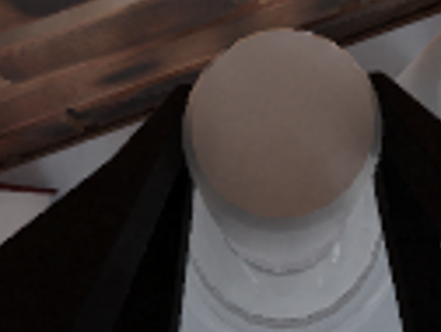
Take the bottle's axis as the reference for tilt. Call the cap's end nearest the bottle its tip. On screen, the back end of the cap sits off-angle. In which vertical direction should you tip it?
Down
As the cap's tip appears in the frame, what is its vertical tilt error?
Tip tilted down
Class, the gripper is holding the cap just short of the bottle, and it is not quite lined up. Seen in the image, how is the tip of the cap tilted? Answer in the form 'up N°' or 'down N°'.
down 10°
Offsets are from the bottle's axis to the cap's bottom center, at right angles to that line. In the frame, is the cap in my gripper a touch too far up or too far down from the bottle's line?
up
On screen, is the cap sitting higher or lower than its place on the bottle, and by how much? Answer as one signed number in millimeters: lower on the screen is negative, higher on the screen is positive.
+6.0 mm
